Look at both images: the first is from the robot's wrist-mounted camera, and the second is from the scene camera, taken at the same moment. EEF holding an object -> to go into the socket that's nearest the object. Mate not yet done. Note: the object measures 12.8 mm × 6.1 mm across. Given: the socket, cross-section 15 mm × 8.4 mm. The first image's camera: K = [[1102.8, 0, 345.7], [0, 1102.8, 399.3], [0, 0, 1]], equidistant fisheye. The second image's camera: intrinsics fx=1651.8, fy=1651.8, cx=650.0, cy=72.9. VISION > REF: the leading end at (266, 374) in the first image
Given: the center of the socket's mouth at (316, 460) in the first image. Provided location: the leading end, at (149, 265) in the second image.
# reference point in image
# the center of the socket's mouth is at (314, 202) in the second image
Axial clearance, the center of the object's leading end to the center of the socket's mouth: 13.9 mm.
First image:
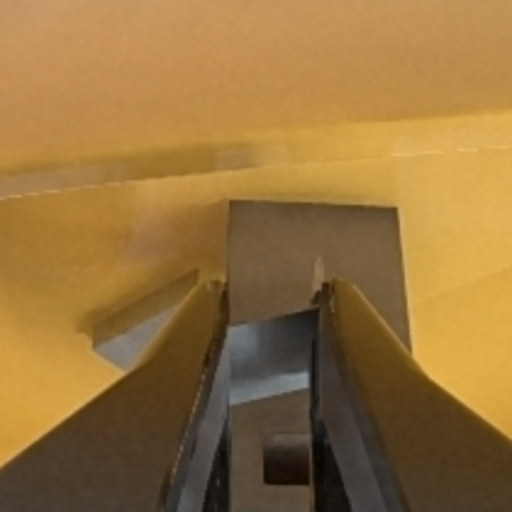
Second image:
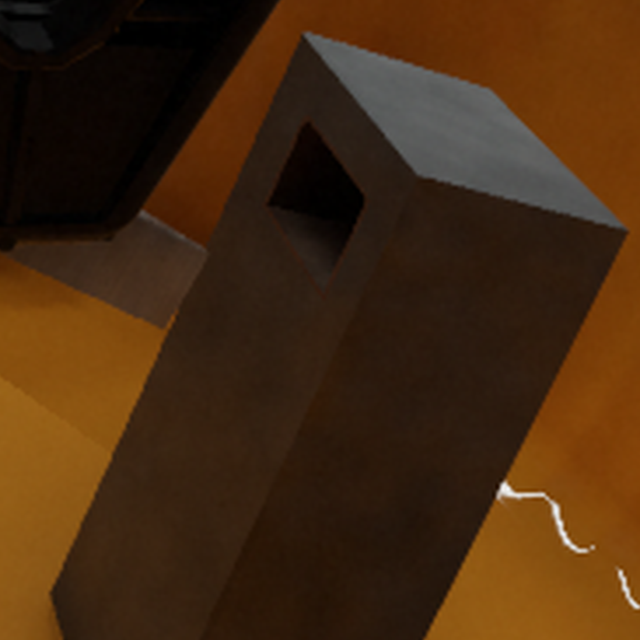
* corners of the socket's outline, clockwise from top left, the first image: (262, 433), (368, 435), (371, 487), (263, 485)
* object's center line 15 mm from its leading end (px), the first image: (269, 330)
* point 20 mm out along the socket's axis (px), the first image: (331, 378)
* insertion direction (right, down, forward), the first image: [-0.12, 0.55, 0.82]
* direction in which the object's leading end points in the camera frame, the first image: [-0.09, 0.32, 0.94]
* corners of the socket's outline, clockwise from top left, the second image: (306, 117), (367, 199), (322, 294), (266, 205)
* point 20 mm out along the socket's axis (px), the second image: (70, 143)
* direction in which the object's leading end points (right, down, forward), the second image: [0.61, 0.47, 0.64]
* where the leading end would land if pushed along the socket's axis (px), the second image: (321, 300)
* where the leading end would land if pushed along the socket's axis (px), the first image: (261, 430)
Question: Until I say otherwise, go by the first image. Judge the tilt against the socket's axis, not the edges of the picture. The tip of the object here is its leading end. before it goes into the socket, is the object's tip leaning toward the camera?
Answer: no
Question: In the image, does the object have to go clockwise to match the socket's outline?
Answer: Yes.
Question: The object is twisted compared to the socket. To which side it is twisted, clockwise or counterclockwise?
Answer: Counterclockwise
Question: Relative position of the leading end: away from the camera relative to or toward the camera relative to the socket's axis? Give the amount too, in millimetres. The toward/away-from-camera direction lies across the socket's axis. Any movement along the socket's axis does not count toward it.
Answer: 3.5 mm away
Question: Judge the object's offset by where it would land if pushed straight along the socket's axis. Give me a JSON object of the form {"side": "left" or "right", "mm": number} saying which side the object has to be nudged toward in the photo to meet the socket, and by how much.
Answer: {"side": "right", "mm": 8.3}
